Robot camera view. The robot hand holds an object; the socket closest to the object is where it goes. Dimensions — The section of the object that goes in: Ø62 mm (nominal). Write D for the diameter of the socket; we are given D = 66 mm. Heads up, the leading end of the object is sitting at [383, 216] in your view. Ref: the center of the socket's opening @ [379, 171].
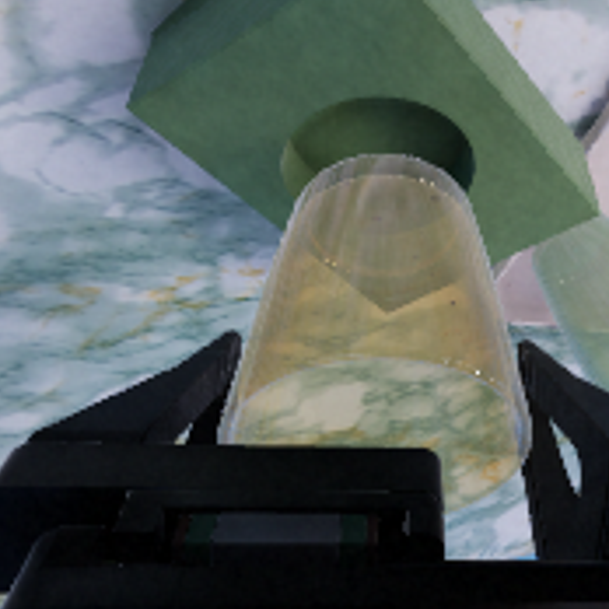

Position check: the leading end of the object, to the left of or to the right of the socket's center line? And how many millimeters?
1.5 mm right
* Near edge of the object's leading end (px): [384, 150]
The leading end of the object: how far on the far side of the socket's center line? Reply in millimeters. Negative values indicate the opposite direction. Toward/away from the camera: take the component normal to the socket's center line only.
-3.5
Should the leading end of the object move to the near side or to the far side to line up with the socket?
Far side
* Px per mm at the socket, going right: 2.9
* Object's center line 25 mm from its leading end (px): [382, 277]
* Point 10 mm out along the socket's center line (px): [379, 192]
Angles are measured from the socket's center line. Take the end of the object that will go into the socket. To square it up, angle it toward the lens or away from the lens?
Toward the lens
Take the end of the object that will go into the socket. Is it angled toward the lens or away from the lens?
Away from the lens
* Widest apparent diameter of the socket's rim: 193 px
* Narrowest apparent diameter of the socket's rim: 138 px
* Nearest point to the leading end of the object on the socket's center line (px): [378, 224]
